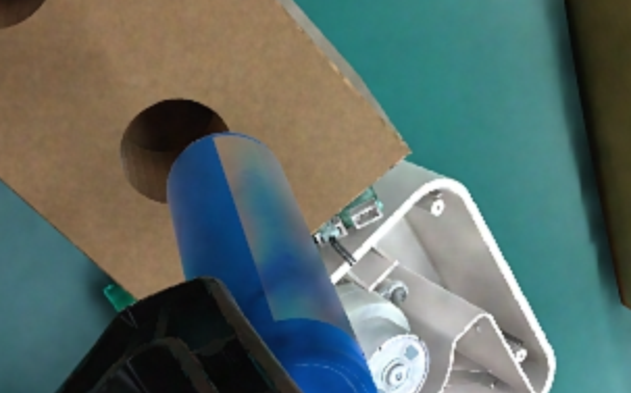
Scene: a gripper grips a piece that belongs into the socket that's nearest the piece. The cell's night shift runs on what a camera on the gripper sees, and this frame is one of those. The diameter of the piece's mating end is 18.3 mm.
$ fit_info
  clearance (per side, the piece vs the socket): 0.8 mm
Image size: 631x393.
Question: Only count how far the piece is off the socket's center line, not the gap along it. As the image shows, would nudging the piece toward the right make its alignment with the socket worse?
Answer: Yes
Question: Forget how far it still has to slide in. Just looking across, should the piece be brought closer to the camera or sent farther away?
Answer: farther away
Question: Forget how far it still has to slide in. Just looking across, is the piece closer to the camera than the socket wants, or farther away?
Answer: closer
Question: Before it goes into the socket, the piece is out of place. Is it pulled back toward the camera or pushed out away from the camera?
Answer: Pulled back
